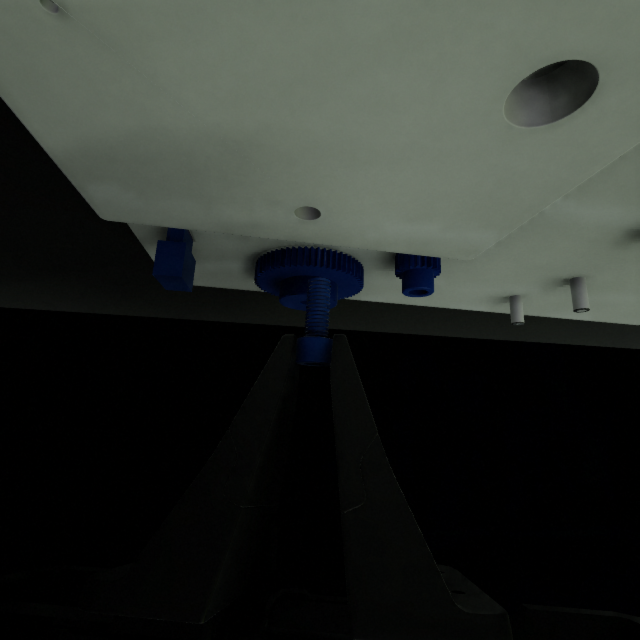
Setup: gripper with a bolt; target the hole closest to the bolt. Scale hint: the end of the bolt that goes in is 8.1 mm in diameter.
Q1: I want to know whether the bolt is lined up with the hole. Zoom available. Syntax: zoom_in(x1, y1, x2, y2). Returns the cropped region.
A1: zoom_in(200, 170, 450, 420)
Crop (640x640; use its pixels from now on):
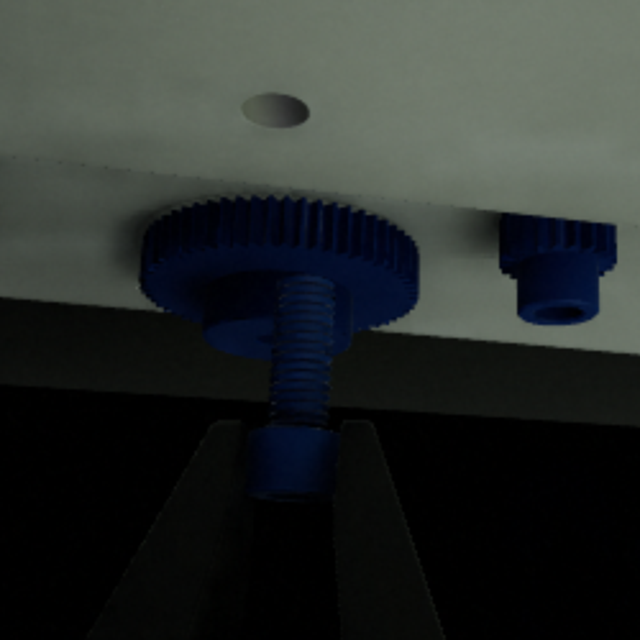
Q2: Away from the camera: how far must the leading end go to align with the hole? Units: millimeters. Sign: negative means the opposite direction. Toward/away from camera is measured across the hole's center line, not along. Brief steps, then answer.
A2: Leading end at [305, 285], hole at [275, 112]
Gap along the axis ≈ 22.9 mm
Pushed straight in, it lands at [312, 130]
Its miss has a component of 15.9 px away from the camera
Scale that way ≈ 3.73 px/mm
Offset = 15.9 / 3.73 = 4.3 mm
Final answer: -4.3
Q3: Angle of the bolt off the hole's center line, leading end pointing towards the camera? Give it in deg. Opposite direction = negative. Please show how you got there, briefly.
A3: If it were straight, the bolt would be seen about 70° from end-on
It's seen about 71° from end-on
Its back end leans 71 - 70 = 1° away from the camera, so its leading end points towards the camera
Final answer: +1
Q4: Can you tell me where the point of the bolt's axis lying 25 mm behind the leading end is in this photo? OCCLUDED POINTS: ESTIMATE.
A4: [295, 470]
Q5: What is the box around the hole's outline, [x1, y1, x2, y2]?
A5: [242, 94, 308, 129]
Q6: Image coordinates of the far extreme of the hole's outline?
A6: [275, 129]
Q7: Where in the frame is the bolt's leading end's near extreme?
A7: [307, 274]
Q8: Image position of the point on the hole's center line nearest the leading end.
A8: [266, 271]
